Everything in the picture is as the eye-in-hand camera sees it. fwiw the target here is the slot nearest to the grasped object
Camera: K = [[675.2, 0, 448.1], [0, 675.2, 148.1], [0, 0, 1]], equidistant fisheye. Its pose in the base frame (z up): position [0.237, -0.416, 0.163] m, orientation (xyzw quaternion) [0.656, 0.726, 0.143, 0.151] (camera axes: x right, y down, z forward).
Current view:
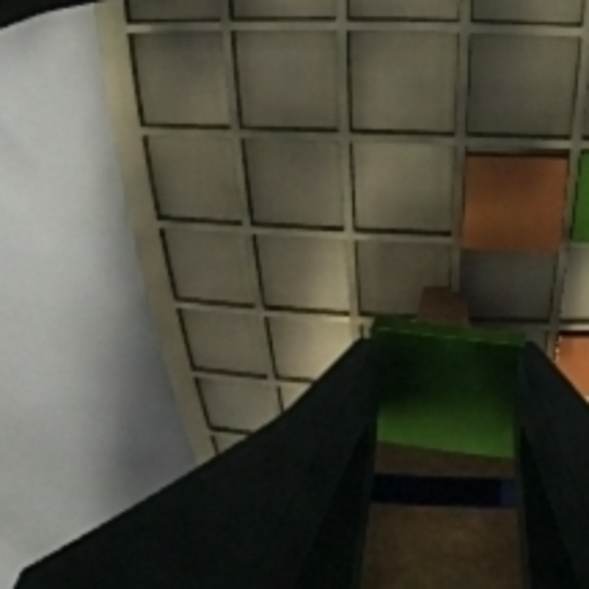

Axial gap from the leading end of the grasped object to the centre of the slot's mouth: 14.5 mm
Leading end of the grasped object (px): [445, 444]
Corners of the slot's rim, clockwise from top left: [360, 474], [502, 480], [503, 505], [356, 499]

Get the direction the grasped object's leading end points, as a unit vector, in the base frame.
[0.99, 0.06, 0.10]
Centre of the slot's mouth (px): [430, 490]

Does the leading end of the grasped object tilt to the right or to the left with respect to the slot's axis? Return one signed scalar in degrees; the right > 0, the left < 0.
-1

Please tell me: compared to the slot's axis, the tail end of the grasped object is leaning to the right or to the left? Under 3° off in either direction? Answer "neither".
neither

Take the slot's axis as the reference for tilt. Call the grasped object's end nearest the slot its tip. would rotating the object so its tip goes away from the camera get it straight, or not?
yes

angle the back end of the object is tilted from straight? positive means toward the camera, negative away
-5°
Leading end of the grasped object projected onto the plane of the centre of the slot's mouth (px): [444, 489]

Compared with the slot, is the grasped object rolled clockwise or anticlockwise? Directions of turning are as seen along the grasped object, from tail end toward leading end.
Clockwise

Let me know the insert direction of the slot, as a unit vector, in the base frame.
[1.00, 0.08, 0.00]

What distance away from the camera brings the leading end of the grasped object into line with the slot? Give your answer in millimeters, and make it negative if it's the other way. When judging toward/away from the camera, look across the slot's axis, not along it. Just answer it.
-0.3

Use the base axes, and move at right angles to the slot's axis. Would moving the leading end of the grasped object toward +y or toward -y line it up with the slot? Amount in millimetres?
-y, 2.9 mm
